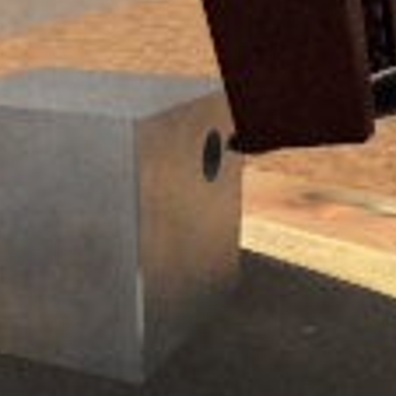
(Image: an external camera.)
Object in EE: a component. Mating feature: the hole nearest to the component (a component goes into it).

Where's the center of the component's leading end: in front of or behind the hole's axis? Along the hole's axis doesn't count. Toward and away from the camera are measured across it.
In front

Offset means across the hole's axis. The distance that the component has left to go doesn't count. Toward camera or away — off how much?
6.3 mm toward the camera.

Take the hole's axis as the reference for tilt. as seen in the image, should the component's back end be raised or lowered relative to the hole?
it should be lowered.

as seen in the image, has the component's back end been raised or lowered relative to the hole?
it's been raised.

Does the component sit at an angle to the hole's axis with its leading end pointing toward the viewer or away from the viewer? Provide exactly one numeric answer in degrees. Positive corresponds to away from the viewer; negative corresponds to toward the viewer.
18

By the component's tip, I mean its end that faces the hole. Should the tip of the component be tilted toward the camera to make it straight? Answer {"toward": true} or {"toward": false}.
{"toward": true}

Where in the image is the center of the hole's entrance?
(212, 156)

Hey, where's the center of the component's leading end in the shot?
(226, 146)

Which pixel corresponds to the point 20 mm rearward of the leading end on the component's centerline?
(320, 115)

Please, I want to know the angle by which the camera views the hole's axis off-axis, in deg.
69

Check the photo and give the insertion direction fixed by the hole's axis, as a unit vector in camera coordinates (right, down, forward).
[-0.92, -0.19, 0.34]

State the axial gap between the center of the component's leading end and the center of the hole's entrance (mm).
4.9

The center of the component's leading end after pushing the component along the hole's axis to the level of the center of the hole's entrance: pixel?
(201, 143)
